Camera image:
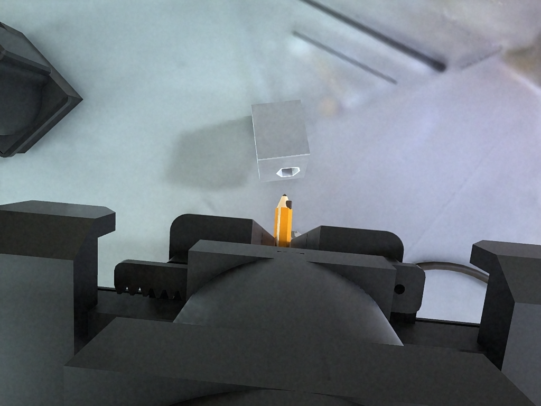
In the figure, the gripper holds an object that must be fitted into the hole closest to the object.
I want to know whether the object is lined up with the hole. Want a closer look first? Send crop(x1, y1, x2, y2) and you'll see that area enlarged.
crop(230, 150, 360, 280)
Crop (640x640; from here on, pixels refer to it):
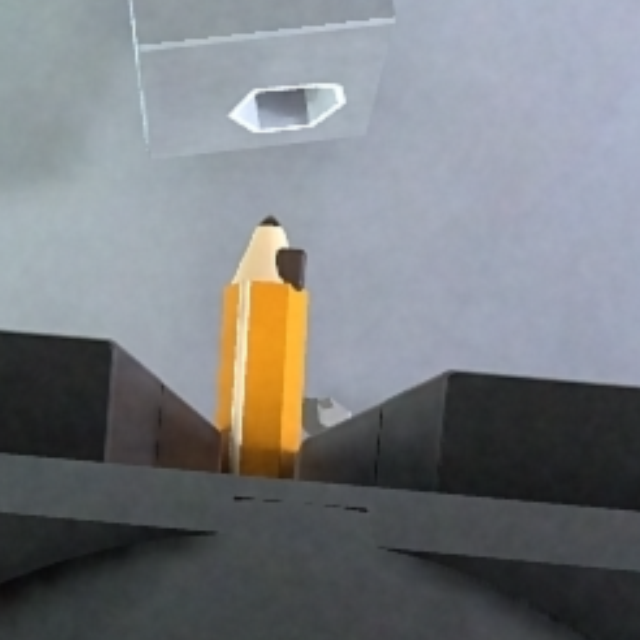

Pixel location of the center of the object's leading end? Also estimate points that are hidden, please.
[271, 208]

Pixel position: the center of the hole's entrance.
[287, 107]

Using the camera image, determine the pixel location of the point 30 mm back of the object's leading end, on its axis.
[256, 455]

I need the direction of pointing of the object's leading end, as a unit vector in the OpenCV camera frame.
[0.07, -0.97, 0.22]

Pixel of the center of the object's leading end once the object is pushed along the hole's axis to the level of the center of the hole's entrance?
[255, 96]

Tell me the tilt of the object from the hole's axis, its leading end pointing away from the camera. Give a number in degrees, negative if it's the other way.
-4.3

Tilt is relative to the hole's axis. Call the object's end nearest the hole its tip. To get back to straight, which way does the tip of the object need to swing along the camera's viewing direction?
Away from the camera

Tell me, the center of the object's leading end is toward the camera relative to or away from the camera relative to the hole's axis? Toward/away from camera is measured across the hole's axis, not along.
Toward

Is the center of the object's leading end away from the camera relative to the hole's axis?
No

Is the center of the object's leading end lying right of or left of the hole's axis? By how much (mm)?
Left, 3.9 mm

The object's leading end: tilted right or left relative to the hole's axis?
Right

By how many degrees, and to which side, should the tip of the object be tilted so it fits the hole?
11.1° to the left
